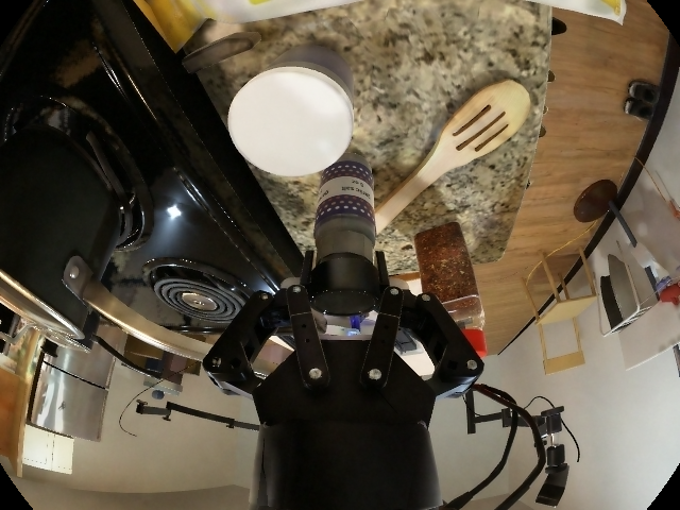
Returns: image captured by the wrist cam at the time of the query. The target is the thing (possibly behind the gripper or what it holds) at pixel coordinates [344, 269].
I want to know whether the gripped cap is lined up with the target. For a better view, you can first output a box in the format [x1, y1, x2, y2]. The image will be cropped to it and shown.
[290, 210, 410, 330]
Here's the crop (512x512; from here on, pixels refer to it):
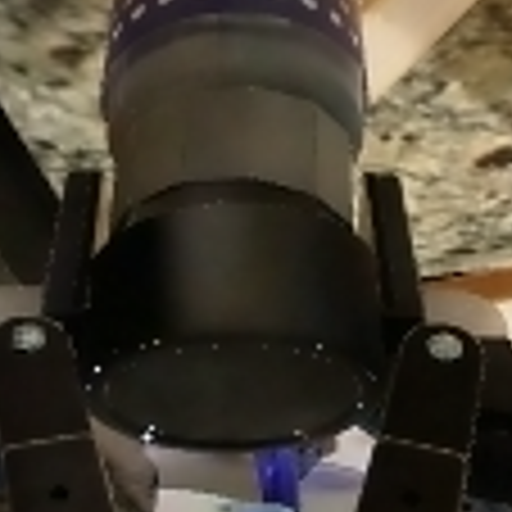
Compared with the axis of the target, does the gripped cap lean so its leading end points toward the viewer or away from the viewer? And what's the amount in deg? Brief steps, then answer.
If it were straight, the gripped cap would be seen about 59° from end-on
It's seen about 60° from end-on
Its back end leans 60 - 59 = 1° away from the viewer, so its leading end points toward the viewer
=> 1° toward
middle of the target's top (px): (233, 250)
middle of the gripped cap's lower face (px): (236, 277)
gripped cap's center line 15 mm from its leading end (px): (234, 365)
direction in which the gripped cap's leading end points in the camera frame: [0.03, -0.83, 0.56]
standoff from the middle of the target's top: 5.8 mm
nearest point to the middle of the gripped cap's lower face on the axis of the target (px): (233, 282)
